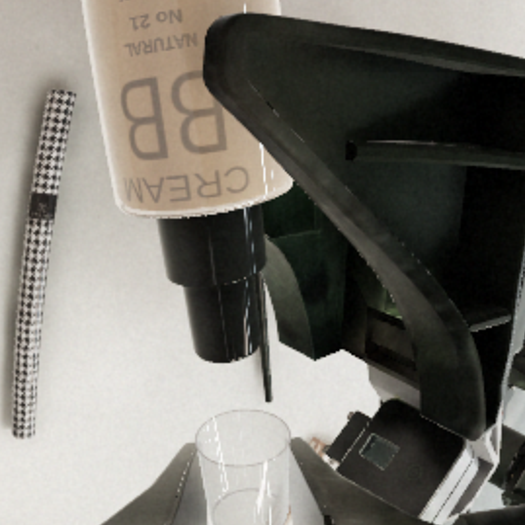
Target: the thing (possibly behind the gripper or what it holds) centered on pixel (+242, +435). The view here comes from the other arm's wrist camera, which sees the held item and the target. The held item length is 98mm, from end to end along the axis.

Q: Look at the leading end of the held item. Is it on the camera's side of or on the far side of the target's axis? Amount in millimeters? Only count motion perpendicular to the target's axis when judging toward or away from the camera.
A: far side, 13 mm
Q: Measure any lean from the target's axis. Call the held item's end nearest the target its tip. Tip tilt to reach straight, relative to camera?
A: 3° toward the camera.
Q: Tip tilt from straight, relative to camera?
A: 3° away from the camera.
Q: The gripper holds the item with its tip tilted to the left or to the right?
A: The tip is tilted to the right.
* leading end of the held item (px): x=227, y=347
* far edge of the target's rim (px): x=240, y=410
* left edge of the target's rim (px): x=196, y=439
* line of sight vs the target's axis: 54 degrees
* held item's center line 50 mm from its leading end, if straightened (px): x=211, y=133
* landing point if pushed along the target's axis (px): x=232, y=405
